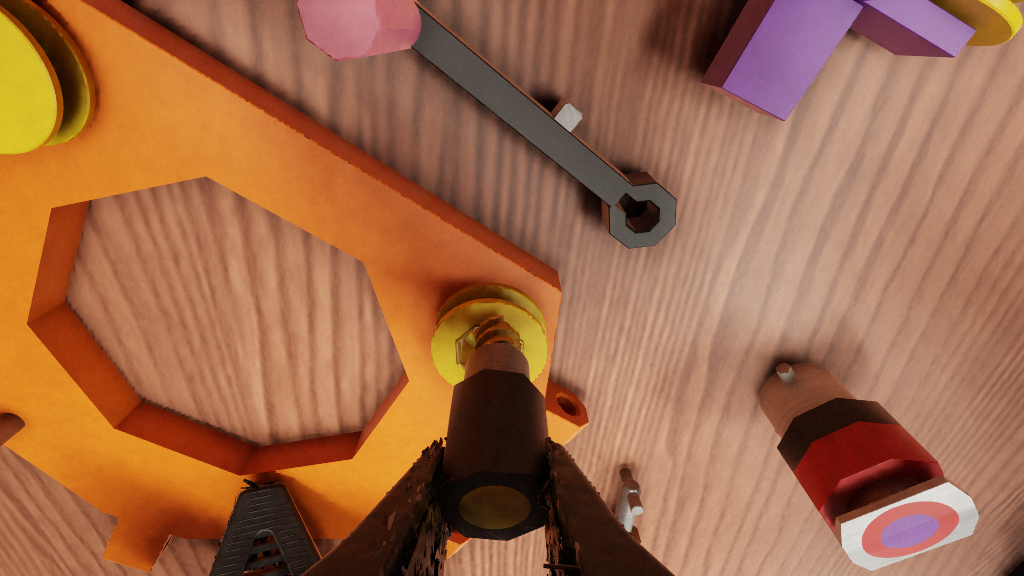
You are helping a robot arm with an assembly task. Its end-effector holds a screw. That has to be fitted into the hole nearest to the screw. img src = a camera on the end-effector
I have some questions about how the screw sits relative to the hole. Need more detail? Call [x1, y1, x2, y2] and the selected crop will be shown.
[340, 240, 570, 470]
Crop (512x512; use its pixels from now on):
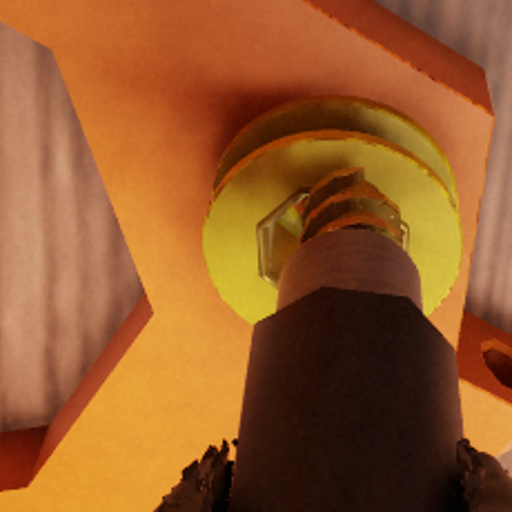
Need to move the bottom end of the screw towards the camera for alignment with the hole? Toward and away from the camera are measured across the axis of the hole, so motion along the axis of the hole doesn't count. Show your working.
Leading end at (351, 202), hole at (332, 252)
Gap along the axis ≈ 0.7 mm
Pushed straight in, it lands at (351, 199)
Its miss has a component of 54.1 px towards the camera
Scale that way ≈ 6.41 px/mm
Offset = 54.1 / 6.41 = 8.4 mm
=> no
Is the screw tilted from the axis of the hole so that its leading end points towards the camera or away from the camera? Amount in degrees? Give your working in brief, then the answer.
If it were straight, the screw would be seen about 34° from end-on
It's seen about 37° from end-on
Its tail end leans 37 - 34 = 3° away from the camera, so its leading end points towards the camera
=> 3 deg towards
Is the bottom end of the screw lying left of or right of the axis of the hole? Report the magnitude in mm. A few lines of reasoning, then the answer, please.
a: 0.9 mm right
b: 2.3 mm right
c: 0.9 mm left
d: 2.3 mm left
Leading end at (351, 202), hole at (332, 252)
Gap along the axis ≈ 0.7 mm
Pushed straight in, it lands at (351, 199)
Its miss has a component of 17.6 px right
Scale that way ≈ 7.82 px/mm
Offset = 17.6 / 7.82 = 2.3 mm
=> b
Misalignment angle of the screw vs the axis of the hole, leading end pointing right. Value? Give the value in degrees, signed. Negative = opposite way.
0
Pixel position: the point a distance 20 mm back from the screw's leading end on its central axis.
(349, 312)
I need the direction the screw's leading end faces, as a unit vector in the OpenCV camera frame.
[-0.01, -0.52, 0.85]
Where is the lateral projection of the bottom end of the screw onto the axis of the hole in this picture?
(332, 256)
